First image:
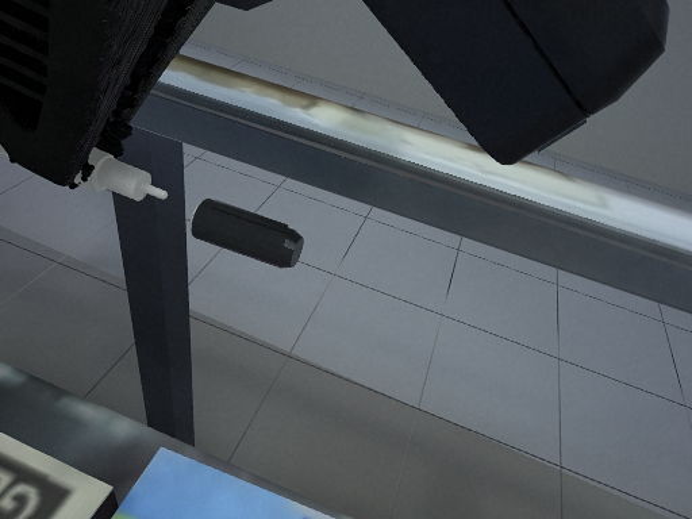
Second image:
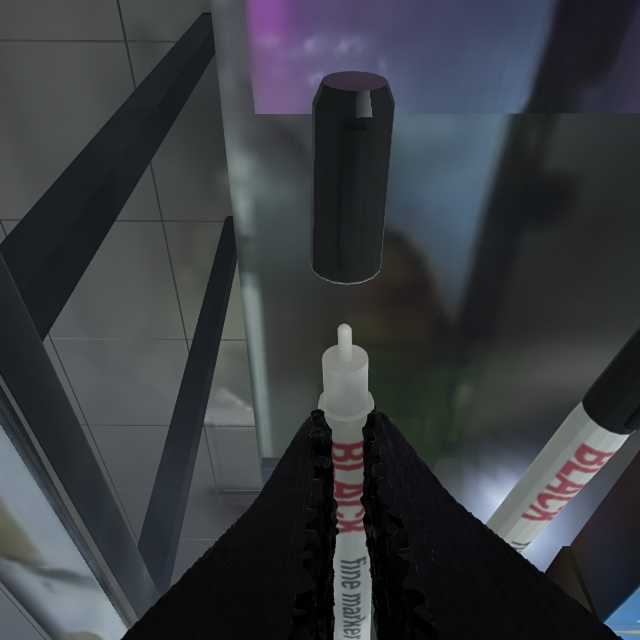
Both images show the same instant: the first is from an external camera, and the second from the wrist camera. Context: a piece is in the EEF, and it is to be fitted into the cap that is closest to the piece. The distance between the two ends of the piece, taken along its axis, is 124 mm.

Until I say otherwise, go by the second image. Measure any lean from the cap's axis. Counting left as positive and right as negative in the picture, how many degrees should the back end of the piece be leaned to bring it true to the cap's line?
3°

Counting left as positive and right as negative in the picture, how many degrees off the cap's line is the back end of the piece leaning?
-3°

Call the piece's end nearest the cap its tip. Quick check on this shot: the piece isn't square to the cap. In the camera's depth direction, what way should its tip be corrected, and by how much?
Toward the camera, 5°

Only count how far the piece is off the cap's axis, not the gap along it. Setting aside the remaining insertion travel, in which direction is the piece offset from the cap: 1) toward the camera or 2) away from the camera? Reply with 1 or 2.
1

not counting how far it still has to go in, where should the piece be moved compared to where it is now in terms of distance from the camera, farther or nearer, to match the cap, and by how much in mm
farther, 3 mm
